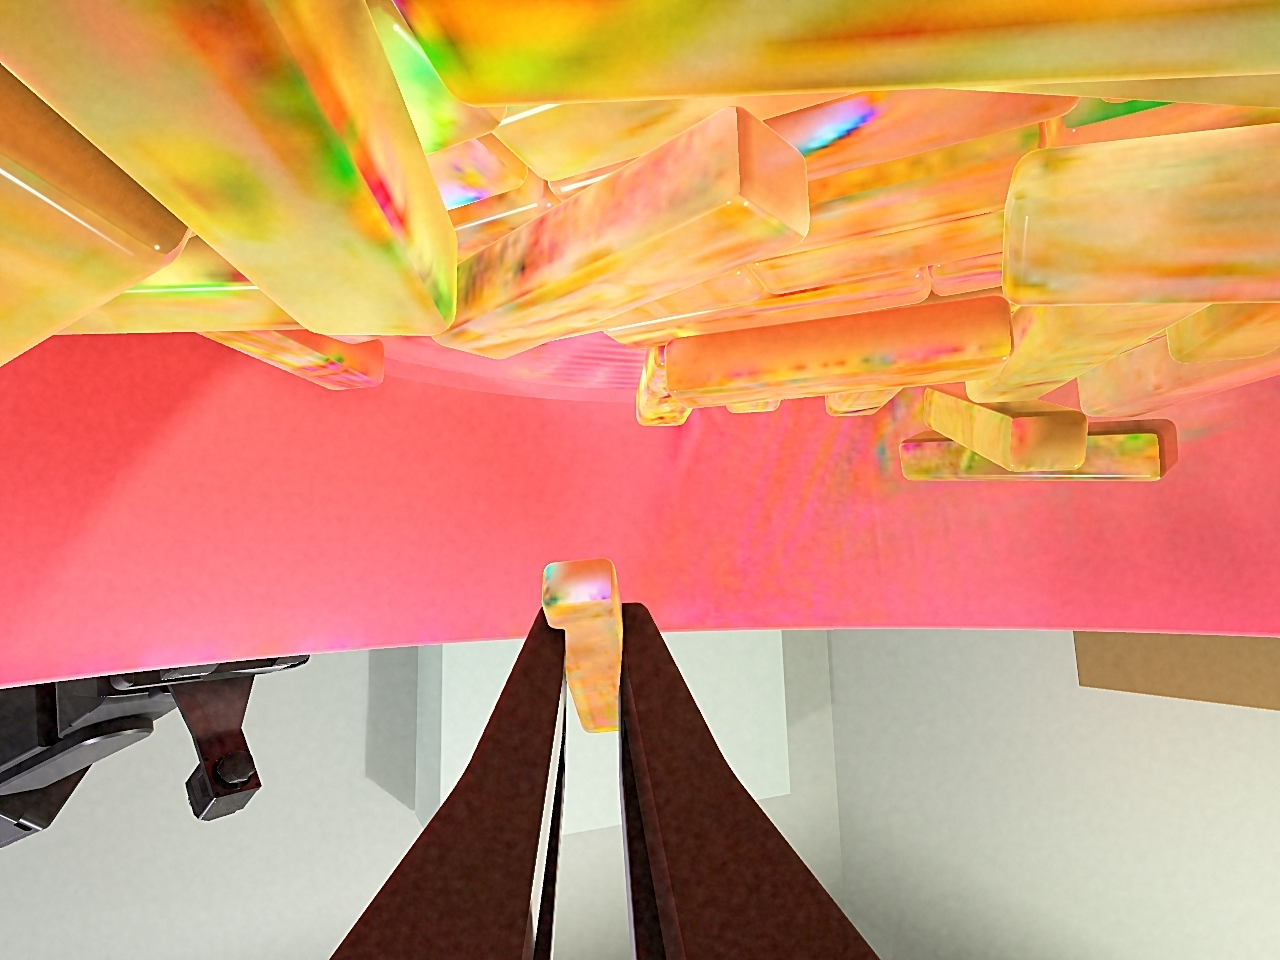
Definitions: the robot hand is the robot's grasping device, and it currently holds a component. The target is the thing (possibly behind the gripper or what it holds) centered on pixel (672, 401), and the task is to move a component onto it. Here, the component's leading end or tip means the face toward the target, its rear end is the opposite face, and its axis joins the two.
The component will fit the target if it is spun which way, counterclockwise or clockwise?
clockwise
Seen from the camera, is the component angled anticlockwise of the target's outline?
Yes
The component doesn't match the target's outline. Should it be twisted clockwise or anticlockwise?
clockwise
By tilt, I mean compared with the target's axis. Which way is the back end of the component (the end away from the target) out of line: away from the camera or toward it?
Toward it
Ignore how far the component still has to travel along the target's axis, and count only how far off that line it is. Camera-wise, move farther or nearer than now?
Farther
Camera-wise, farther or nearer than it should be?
Nearer
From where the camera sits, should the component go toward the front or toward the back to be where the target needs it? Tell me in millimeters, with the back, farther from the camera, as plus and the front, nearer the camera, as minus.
+4.6 mm
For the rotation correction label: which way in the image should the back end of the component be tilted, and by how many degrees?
Left, 2°
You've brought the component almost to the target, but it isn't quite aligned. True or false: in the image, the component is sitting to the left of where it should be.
True
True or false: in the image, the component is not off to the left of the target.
False
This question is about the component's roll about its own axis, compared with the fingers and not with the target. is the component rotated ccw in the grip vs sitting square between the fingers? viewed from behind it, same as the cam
yes
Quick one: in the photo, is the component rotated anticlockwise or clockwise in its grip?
It's rotated anticlockwise in its grip.
